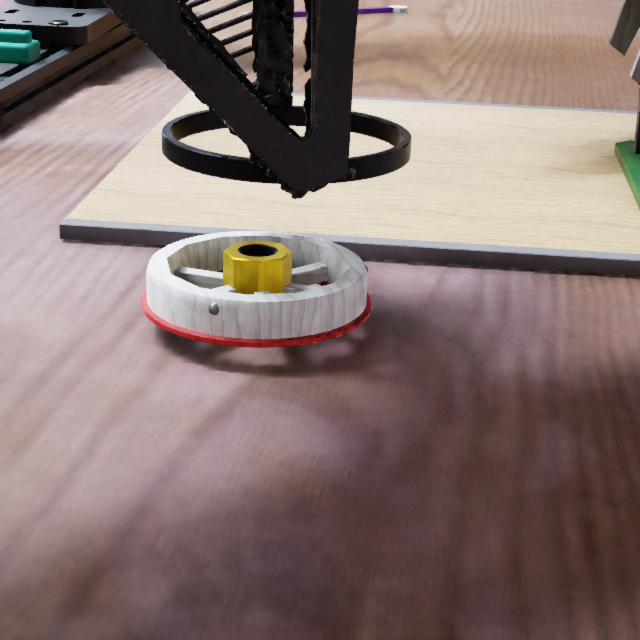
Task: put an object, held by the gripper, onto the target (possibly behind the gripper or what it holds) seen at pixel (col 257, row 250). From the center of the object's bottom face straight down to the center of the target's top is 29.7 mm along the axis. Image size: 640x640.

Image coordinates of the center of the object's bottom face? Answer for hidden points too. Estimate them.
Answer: [286, 151]

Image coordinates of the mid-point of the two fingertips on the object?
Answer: [293, 156]

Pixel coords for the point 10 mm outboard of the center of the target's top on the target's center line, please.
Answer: [257, 218]

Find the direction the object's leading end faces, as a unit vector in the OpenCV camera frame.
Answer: [-0.03, 0.93, 0.36]

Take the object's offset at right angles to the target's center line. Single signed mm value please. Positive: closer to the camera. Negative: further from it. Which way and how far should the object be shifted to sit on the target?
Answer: 2

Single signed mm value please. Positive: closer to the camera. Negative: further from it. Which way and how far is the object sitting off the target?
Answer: -2

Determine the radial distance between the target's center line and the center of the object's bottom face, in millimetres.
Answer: 8 mm
